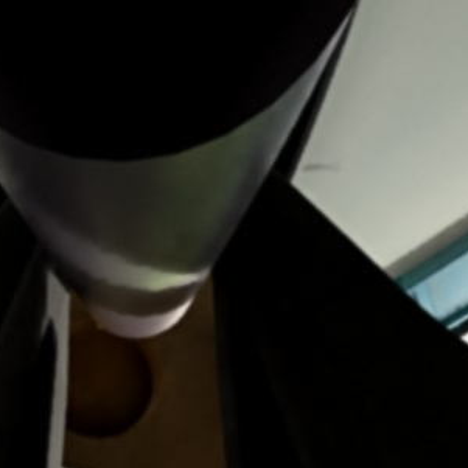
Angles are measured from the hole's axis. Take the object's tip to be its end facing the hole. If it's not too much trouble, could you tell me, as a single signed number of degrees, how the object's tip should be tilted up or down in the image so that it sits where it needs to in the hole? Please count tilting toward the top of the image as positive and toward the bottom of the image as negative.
-7°
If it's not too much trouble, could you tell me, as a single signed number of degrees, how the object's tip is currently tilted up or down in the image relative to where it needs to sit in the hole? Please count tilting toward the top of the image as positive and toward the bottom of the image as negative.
+7°
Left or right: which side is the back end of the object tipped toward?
Left
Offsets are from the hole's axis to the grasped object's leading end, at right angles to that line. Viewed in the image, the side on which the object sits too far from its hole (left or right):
Right
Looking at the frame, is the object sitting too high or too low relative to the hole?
Too high
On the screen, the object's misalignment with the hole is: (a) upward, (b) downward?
(a) upward
